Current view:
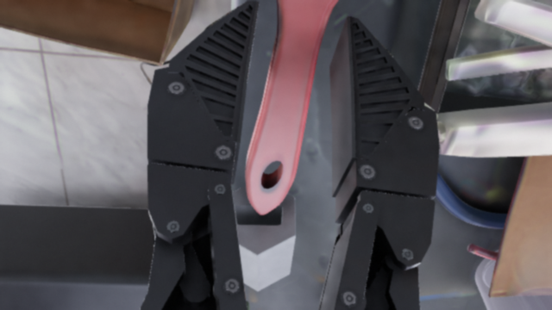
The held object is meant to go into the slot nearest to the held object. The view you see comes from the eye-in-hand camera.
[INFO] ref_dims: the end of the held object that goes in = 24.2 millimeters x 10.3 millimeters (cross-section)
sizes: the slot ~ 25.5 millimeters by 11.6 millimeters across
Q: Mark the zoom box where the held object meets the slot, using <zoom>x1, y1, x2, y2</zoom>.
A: <zoom>170, 80, 350, 260</zoom>
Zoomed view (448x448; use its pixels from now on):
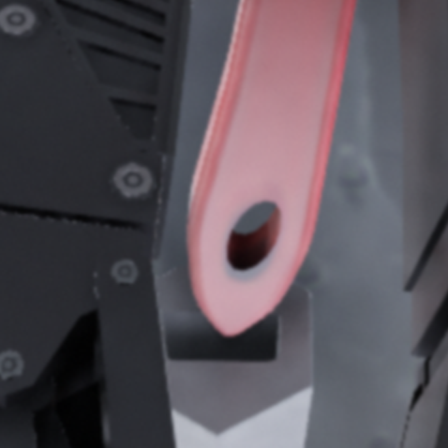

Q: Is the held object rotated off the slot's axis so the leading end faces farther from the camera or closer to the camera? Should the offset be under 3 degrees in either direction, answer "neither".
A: closer

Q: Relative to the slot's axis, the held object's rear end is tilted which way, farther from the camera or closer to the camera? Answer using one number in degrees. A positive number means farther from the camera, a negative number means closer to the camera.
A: 16

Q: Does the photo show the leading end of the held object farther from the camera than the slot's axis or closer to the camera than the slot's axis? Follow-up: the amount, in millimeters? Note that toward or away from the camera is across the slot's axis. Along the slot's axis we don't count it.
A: 0.2 mm farther

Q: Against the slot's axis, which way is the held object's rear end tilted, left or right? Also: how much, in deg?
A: 8 degrees right

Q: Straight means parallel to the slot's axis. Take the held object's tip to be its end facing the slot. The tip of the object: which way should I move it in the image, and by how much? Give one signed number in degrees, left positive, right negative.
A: -8°

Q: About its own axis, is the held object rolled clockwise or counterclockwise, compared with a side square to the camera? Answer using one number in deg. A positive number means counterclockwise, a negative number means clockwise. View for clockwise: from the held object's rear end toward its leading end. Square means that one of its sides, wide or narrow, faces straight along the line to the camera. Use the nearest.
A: 6

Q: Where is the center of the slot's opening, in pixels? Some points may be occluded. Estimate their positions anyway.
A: [220, 336]

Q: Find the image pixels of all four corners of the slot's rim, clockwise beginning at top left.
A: [162, 311], [280, 313], [280, 362], [159, 360]

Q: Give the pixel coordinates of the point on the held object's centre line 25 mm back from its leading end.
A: [247, 236]

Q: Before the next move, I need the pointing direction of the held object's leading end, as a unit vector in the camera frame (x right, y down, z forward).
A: [-0.17, 0.75, 0.64]

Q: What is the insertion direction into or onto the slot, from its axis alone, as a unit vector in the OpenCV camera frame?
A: [-0.03, 0.56, 0.83]

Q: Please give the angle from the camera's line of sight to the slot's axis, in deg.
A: 26

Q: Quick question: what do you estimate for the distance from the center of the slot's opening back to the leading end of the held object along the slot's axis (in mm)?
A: 5.8

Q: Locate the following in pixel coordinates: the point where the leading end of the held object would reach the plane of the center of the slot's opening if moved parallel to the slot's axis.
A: [228, 335]
